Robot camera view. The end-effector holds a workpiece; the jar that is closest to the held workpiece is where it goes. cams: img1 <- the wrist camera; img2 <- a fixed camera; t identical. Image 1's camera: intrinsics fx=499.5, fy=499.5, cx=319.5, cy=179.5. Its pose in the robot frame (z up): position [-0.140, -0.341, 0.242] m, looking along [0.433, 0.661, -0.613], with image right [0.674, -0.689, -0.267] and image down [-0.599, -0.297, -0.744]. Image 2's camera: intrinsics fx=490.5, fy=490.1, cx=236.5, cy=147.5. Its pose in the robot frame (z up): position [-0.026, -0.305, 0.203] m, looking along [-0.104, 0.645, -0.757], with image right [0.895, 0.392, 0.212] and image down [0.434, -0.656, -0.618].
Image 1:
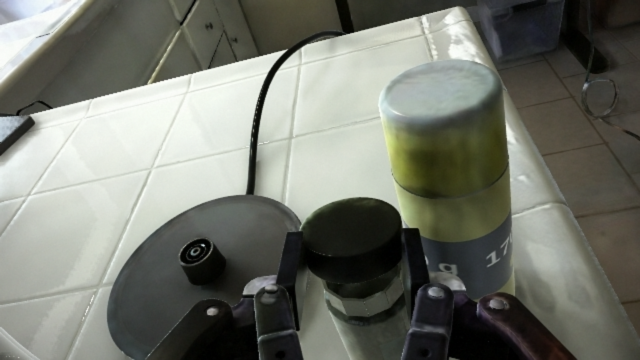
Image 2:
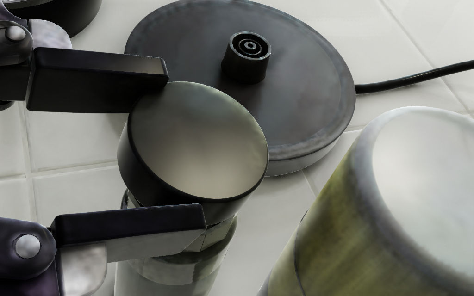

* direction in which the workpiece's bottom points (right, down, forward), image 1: [0.21, 0.85, 0.47]

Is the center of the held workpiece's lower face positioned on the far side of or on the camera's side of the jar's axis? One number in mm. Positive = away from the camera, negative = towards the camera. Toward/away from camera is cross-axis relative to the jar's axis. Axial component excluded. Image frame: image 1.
-1.9

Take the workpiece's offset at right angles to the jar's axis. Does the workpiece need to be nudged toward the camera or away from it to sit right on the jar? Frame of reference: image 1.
Away from it
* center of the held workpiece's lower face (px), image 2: (186, 163)
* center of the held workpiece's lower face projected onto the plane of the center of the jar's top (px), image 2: (181, 187)

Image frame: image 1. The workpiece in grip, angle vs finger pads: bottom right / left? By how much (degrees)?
right, 8°
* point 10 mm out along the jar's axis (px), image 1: (355, 252)

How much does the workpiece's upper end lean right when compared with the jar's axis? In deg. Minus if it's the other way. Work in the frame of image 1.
5

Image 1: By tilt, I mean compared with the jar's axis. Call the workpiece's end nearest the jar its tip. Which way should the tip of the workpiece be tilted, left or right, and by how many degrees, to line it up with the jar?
Right, 5 degrees
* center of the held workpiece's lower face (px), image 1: (354, 250)
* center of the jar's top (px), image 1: (360, 266)
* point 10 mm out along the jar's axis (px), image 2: (190, 168)
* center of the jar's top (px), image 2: (186, 185)
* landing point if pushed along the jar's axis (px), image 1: (361, 269)

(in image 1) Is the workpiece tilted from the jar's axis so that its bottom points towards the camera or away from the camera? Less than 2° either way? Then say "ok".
towards

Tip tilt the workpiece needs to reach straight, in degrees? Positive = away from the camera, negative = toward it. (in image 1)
+9°
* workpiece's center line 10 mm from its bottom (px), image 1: (350, 232)
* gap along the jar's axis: 13.0 mm

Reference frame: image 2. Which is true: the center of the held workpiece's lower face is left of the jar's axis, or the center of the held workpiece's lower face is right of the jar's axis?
left
